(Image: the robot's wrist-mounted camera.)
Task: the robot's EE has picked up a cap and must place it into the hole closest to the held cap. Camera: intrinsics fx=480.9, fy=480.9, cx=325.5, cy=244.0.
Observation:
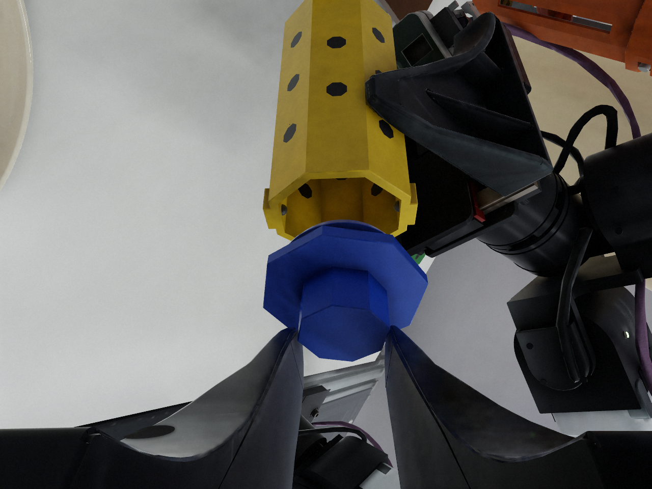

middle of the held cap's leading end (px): (342, 261)
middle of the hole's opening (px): (340, 217)
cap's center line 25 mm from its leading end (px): (342, 323)
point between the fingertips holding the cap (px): (341, 316)
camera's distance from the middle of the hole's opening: 16.3 cm
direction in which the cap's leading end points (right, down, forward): [0.03, -0.67, 0.74]
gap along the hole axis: 17.6 mm
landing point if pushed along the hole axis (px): (342, 216)
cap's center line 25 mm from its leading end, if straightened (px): (343, 335)
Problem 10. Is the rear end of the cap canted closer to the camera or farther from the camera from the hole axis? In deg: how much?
closer, 15 degrees
